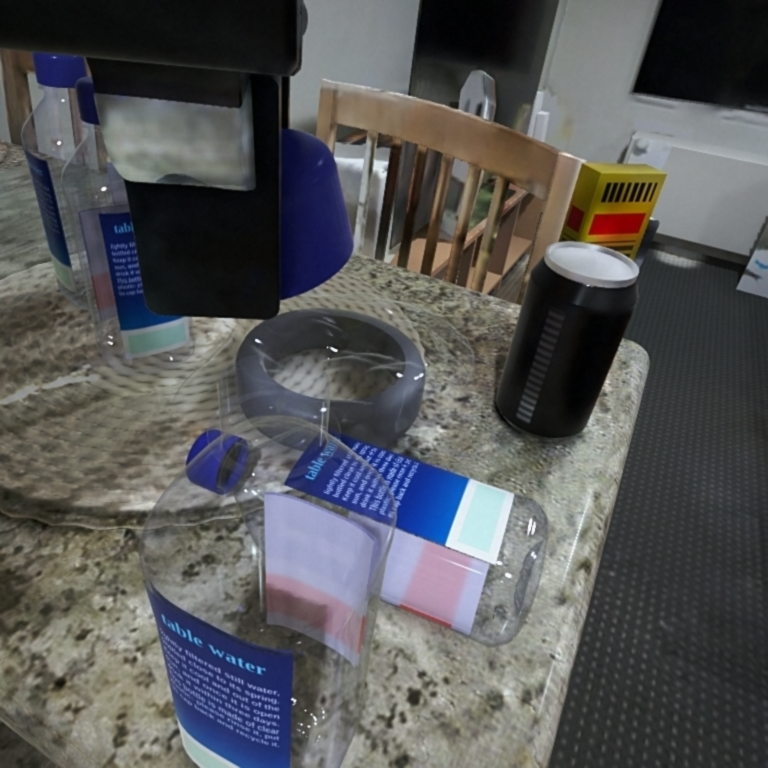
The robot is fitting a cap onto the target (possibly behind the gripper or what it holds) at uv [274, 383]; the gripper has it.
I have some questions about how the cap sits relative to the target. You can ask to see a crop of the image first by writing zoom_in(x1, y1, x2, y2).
zoom_in(100, 170, 390, 460)
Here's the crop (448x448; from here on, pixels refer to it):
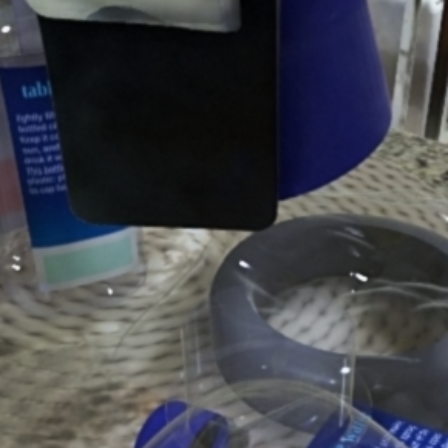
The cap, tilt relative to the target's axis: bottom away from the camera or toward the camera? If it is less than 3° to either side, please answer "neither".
Away
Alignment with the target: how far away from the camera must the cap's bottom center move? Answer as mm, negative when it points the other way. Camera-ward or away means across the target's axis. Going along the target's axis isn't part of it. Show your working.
Bottom at (270, 135), target at (270, 329)
Gap along the axis ≈ 31.5 mm
Pushed straight on, it lands at (271, 335)
Its miss has a component of 6.2 px toward the camera
Scale that way ≈ 4.05 px/mm
Offset = 6.2 / 4.05 = 1.5 mm
=> 1.5
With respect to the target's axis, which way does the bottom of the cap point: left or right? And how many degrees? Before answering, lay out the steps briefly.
Bottom at (270, 135)
10 mm back along its center line: (247, 62)
If it were straight, that would be at (270, 57)
The difference has a component of 22.9 px left
At about 8.61 px/mm, that's 22.9 / 8.61 = 2.7 mm
Its tail end leans asin(2.7 / 10) = 16° that way, so its bottom points right
=> Right, 16°
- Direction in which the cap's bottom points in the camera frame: [0.14, 0.71, 0.69]
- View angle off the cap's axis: 61°
